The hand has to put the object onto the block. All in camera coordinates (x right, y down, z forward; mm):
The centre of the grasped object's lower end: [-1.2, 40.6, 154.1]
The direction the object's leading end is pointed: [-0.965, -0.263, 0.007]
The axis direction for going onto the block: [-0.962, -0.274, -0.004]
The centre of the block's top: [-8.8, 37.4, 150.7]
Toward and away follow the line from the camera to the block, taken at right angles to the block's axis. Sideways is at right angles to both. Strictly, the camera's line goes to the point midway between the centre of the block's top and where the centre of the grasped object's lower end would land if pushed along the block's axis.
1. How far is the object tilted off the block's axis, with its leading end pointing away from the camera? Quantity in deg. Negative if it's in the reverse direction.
1
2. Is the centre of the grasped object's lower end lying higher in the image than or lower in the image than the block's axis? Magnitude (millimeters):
0.2 mm lower
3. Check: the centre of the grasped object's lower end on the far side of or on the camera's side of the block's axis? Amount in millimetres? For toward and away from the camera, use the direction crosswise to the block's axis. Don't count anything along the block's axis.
3.6 mm to the far side
